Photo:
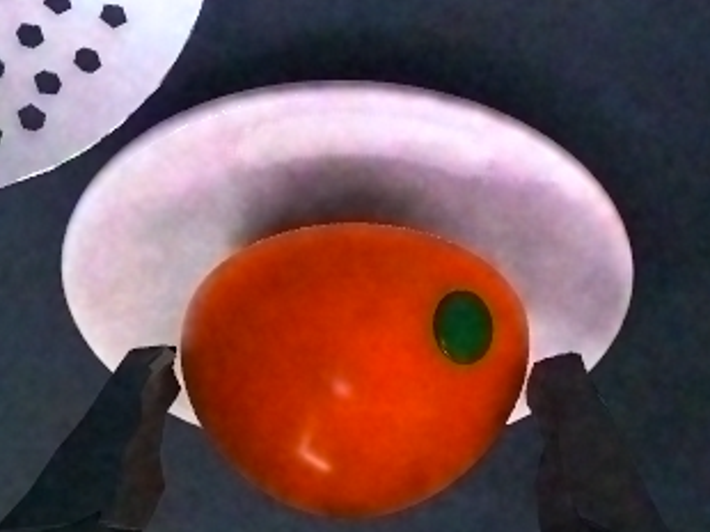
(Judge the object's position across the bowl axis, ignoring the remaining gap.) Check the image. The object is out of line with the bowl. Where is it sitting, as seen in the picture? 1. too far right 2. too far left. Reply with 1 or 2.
1
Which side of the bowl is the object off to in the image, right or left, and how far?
Right, 1 mm
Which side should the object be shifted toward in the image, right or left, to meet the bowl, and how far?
Left, 1 mm
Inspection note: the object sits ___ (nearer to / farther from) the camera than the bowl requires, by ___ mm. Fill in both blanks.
Nearer to, 4 mm
